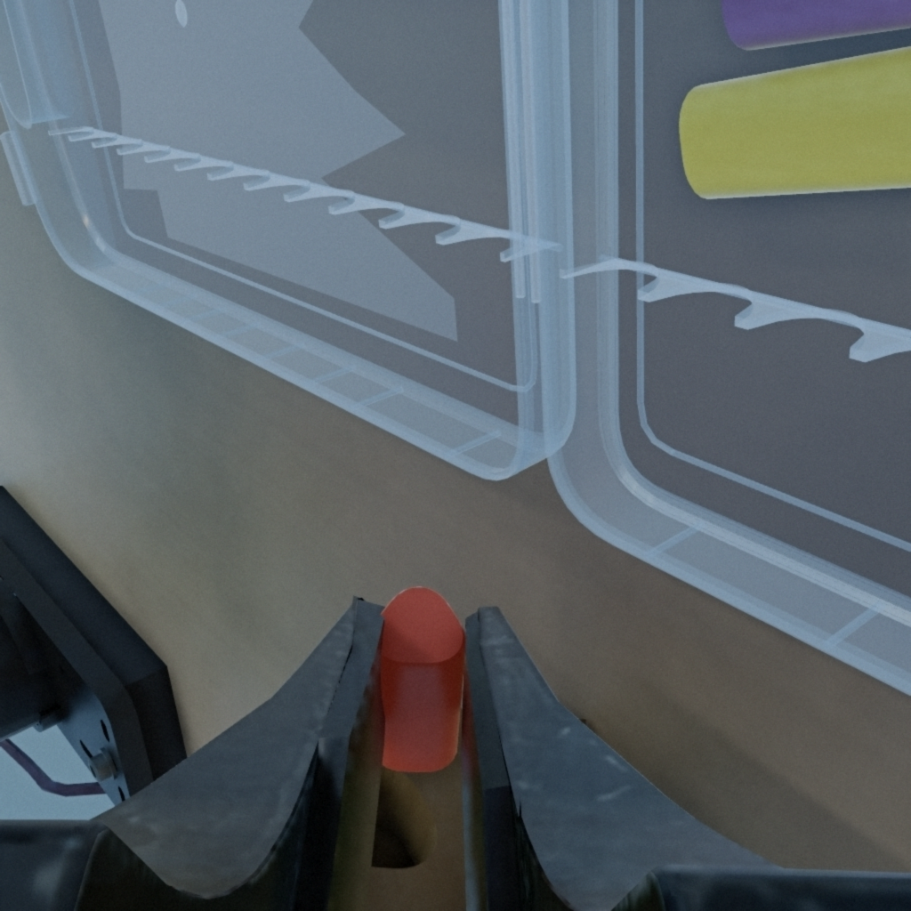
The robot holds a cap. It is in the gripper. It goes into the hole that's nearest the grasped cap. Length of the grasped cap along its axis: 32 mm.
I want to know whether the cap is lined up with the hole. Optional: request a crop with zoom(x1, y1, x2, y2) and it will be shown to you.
zoom(80, 401, 590, 911)
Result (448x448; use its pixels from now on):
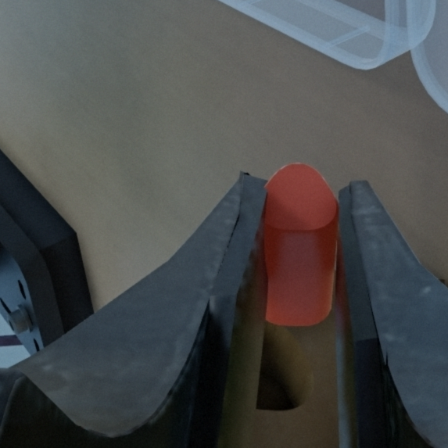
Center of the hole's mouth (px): [266, 368]
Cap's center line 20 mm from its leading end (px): [295, 239]
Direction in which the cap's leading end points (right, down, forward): [-0.04, 0.64, 0.77]
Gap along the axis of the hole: 21.3 mm
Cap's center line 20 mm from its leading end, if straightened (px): [310, 226]
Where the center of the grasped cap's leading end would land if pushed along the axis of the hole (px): [280, 357]

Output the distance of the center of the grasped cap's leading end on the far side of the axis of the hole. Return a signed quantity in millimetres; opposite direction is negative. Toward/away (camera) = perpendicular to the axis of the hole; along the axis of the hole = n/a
+2.8

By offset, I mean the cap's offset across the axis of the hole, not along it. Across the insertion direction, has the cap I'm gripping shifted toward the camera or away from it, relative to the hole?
It has shifted away from the camera.

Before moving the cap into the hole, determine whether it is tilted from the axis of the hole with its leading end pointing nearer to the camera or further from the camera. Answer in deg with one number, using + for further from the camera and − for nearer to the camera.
+8

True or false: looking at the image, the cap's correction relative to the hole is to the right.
False
